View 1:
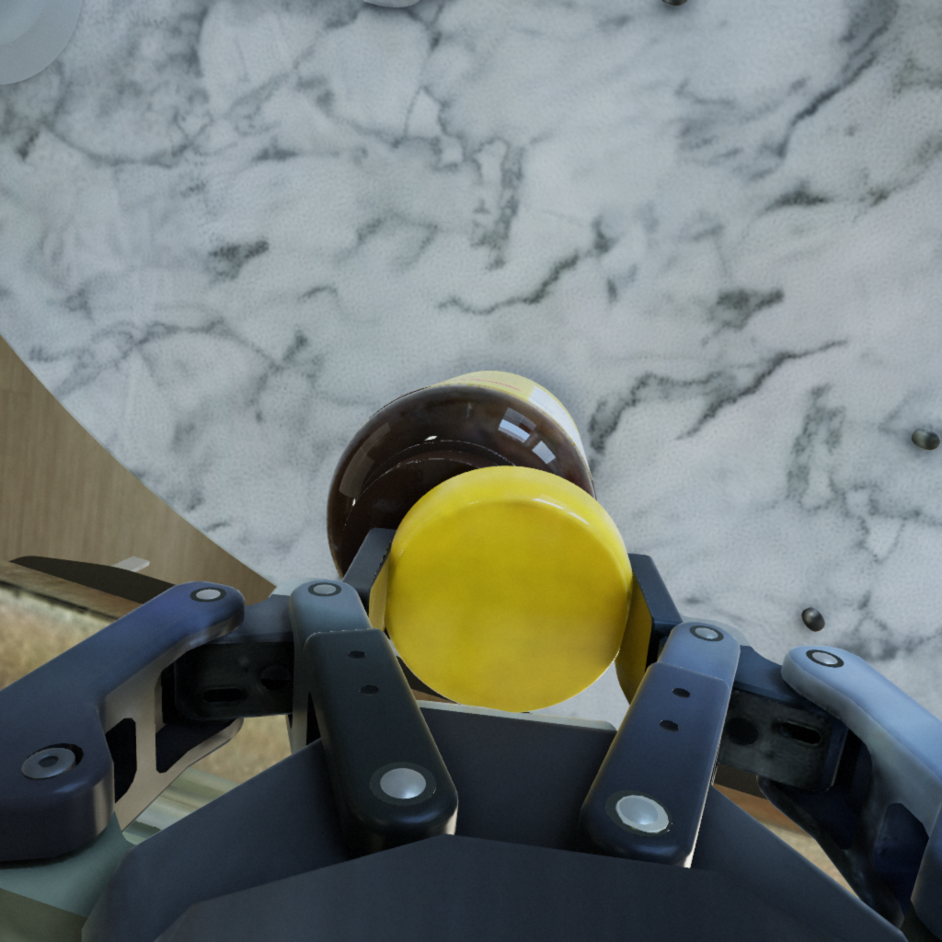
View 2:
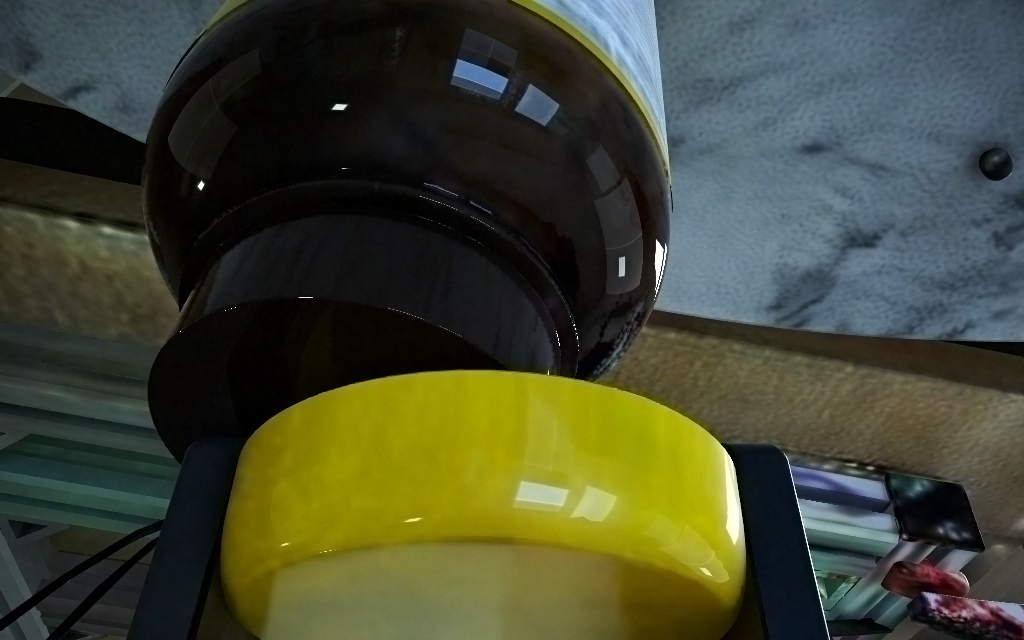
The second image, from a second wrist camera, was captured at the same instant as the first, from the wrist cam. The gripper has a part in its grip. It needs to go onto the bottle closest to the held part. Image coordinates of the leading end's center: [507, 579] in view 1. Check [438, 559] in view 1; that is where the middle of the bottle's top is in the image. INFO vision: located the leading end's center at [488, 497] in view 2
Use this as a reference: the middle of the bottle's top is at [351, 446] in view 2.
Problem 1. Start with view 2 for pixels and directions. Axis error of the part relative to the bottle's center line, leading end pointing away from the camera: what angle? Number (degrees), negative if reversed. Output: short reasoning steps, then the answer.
If it were straight, the part would be seen about 57° from end-on
It's seen about 66° from end-on
Its rear end leans 66 - 57 = 9° away from the camera, so its leading end points toward the camera
Answer: -9
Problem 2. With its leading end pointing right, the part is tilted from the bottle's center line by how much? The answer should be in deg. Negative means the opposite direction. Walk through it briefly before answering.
Leading end at [488, 497]
10 mm back along its center line: [485, 583]
If it were straight, that would be at [478, 577]
The difference has a component of 9.0 px right
At about 9.17 px/mm, that's 9.0 / 9.17 = 1.0 mm
Its rear end leans asin(1.0 / 10) = 6° that way, so its leading end points left
Answer: -6
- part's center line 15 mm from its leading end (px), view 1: [506, 612]
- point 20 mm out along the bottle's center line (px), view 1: [424, 586]
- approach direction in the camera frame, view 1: [0.11, -0.17, 0.98]
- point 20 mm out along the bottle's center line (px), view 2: [308, 602]
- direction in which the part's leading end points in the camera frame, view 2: [0.02, -0.81, 0.59]
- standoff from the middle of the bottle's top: 5.1 mm
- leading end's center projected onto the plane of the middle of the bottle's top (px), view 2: [492, 462]
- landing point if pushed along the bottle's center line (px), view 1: [508, 573]
